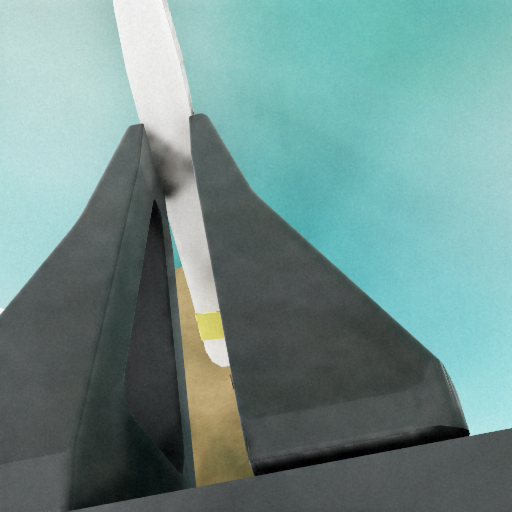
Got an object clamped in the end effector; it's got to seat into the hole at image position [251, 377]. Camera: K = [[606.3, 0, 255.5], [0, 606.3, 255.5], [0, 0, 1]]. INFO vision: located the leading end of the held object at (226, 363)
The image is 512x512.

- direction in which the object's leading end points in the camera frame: [0.14, 0.79, 0.60]
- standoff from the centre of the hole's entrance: 1.8 mm
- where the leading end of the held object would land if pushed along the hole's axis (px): (227, 367)

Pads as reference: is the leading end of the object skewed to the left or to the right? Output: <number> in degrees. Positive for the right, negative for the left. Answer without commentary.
0

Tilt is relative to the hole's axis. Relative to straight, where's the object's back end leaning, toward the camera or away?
It's leaning away from the camera.

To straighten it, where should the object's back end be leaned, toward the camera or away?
It should be leaned toward the camera.

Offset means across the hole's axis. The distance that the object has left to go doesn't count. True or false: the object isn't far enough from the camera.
False

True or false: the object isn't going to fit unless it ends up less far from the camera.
True

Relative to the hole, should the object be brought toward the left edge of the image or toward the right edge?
It should be brought toward the right edge.

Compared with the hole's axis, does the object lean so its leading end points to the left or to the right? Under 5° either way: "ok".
ok

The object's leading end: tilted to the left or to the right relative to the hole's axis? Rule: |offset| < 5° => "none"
none

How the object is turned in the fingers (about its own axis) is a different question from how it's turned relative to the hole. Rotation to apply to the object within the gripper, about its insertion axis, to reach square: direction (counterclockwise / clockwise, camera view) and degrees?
counterclockwise, 6°

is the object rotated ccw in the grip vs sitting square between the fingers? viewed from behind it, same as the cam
no

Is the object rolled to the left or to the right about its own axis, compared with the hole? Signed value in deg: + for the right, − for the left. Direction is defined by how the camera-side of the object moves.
-6
